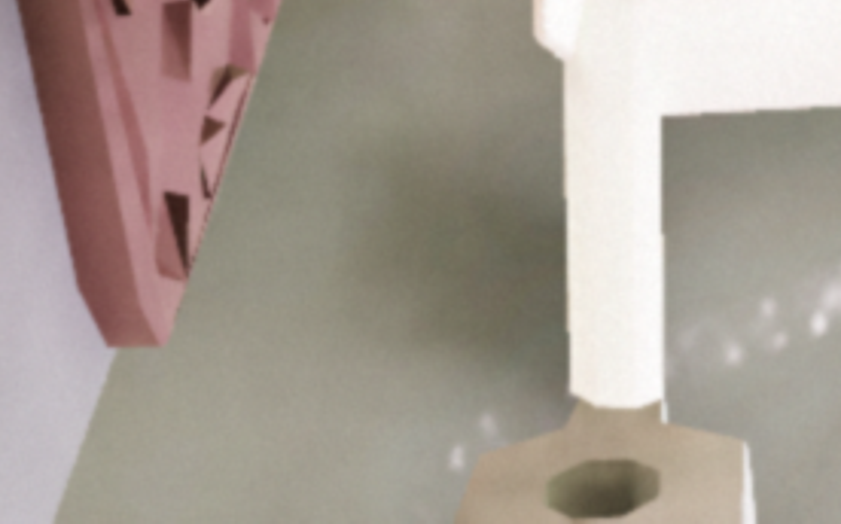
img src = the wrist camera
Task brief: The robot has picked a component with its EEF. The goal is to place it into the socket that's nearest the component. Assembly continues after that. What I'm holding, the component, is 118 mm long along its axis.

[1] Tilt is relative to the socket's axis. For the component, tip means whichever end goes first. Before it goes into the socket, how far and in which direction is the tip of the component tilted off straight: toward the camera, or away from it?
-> 4° away from the camera

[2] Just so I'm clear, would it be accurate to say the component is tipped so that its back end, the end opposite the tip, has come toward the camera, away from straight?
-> Yes

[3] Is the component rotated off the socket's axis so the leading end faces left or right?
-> left

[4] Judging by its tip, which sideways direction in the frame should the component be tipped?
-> Right

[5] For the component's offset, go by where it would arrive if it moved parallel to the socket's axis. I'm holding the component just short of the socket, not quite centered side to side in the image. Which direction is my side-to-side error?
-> Rightward.

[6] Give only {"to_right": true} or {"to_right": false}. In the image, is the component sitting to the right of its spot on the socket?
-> {"to_right": true}

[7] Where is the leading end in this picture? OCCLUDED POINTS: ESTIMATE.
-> (616, 387)

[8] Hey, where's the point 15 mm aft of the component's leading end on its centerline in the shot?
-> (618, 177)

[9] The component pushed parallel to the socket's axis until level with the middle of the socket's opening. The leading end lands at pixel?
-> (626, 484)

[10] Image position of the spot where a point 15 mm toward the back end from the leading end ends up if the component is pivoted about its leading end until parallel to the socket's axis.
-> (592, 174)
